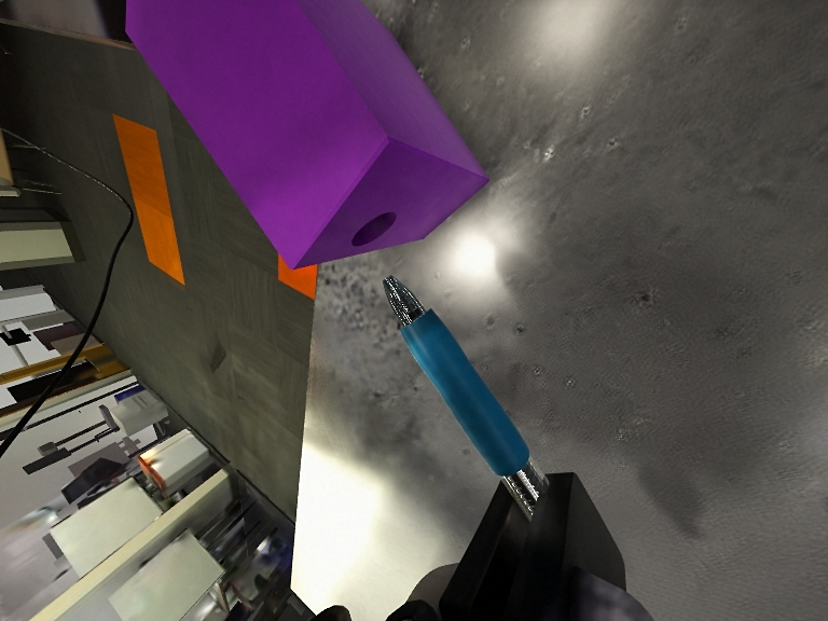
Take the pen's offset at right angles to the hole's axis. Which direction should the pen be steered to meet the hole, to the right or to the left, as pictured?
It should be steered to the right.
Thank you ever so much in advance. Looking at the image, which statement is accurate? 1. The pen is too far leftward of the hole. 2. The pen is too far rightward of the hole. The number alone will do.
1
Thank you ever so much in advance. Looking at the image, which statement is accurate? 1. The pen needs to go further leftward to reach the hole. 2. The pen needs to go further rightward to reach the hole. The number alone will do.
2
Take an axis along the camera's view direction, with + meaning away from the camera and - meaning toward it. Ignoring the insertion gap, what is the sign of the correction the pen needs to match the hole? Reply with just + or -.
+
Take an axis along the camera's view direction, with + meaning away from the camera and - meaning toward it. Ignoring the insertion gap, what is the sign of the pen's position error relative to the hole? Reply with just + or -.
-
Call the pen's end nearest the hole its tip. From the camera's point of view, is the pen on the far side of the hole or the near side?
The near side
